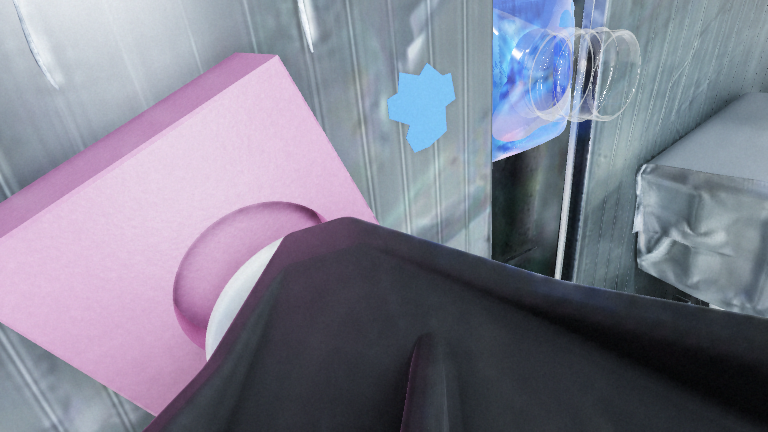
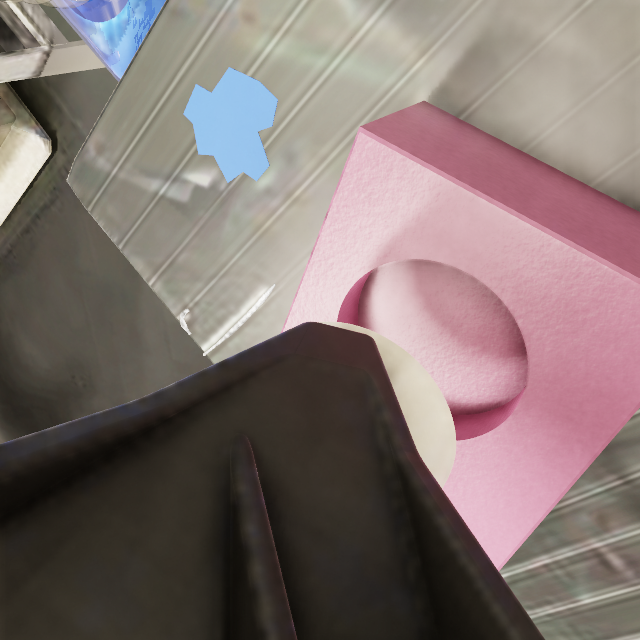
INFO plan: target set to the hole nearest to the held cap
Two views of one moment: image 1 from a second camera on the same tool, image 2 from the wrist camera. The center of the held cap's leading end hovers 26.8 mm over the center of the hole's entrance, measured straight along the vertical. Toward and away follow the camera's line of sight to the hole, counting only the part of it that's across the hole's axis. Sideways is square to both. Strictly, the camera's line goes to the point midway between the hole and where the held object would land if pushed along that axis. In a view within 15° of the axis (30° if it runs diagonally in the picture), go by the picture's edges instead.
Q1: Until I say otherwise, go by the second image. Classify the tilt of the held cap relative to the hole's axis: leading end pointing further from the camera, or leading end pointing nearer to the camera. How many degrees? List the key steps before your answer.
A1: If it were straight, the held cap would be seen about 42° from end-on
It's seen about 42° from end-on
Its tail end leans 42 - 42 = 0°
=> 0 degrees

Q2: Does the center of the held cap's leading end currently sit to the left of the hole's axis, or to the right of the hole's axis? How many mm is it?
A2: left, 3.1 mm

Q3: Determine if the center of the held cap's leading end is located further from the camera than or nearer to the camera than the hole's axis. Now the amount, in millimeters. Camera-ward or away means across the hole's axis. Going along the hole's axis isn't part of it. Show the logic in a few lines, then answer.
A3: The second image: leading end at (350, 420), hole at (425, 354)
The first image: leading end at (316, 321), hole at (268, 283)
Let g be the gap along the axis, d the offset away from the second image's camera, and s the offset to the right in the second image
s ≈ -3.1 mm
In the second image it looks 18.2 mm out along the axis: 0.56 g + 0.83 d + 0.02 s = 18.2
In the first image it looks 11.4 mm out along the axis: 0.54 g - 0.84 d - 0.03 s = 11.4
Solving: g = 26.9 mm, d = 3.8 mm
=> further, 3.8 mm
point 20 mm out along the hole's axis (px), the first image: (298, 326)
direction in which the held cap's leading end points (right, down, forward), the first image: [-0.51, -0.33, 0.79]
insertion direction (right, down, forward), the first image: [-0.53, -0.32, 0.79]
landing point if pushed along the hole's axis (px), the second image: (404, 356)
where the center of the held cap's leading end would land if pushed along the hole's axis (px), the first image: (272, 265)
